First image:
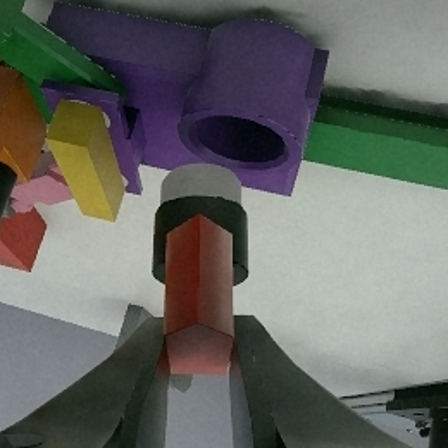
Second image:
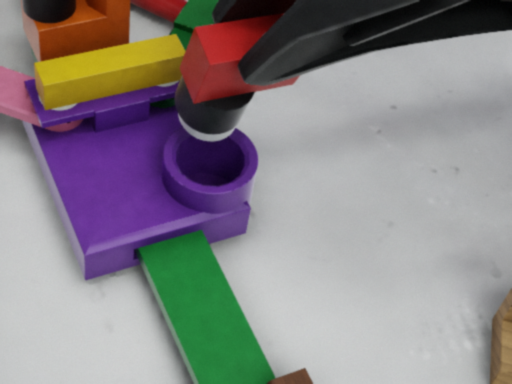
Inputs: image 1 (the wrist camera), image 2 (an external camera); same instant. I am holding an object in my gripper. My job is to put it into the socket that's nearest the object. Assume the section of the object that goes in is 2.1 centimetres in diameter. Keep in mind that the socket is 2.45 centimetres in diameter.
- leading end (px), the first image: (201, 180)
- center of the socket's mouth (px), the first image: (238, 144)
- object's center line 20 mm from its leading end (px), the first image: (200, 251)
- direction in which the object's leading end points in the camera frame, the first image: [0.04, -0.91, 0.42]
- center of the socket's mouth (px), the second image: (210, 155)
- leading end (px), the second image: (206, 117)
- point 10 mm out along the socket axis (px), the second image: (213, 137)
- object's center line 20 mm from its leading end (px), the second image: (220, 87)
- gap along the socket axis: 13 mm
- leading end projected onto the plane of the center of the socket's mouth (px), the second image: (203, 141)
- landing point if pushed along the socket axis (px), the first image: (212, 139)

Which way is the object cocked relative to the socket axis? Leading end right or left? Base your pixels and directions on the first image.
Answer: left

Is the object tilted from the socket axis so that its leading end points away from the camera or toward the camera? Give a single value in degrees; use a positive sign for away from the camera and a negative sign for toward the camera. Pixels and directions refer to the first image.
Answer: 5

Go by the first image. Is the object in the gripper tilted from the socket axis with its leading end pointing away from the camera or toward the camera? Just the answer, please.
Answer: away

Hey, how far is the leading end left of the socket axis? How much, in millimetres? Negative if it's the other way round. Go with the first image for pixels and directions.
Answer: 7

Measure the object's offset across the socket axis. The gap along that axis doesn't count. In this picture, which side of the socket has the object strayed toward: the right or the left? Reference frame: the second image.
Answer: It has strayed toward the left.

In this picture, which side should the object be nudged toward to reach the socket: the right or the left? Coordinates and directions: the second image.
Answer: It should be nudged toward the right.
